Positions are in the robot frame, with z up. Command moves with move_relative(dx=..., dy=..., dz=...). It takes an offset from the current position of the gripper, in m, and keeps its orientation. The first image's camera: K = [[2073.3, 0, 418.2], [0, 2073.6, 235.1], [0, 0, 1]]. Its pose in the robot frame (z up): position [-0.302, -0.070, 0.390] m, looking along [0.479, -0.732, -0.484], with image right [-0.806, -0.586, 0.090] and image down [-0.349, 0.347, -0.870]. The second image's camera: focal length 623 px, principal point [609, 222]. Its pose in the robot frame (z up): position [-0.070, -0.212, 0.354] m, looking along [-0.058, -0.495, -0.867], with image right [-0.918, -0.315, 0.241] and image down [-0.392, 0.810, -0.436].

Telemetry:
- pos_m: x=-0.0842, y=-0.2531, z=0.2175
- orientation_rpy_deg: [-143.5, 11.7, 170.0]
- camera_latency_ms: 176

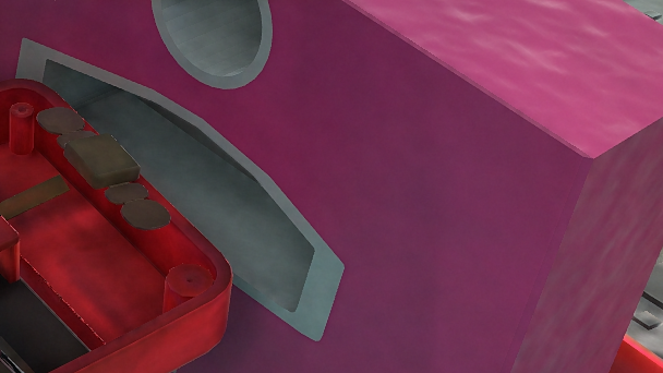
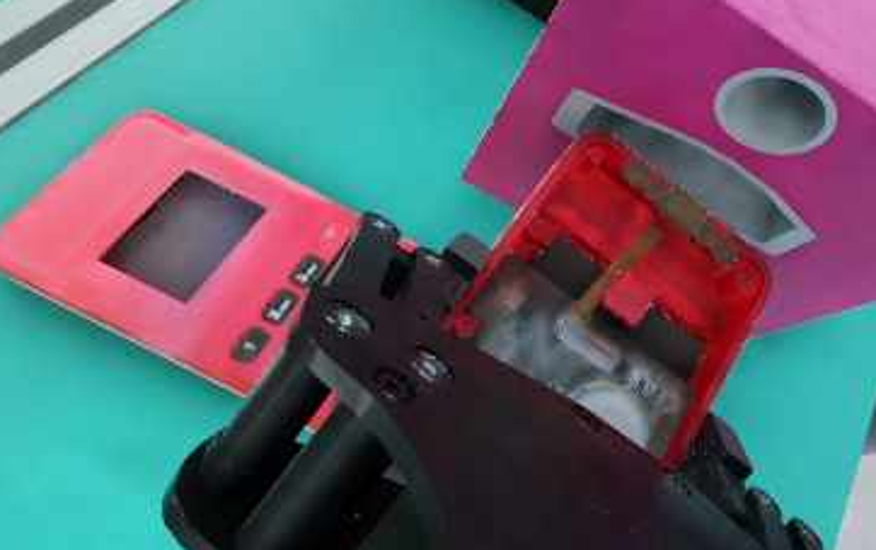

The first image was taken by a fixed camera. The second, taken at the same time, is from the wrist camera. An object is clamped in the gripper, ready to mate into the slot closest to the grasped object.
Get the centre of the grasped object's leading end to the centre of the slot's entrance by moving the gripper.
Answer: move_relative(dx=-0.0002, dy=-0.0088, dz=0.0004)
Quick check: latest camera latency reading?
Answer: 176 ms
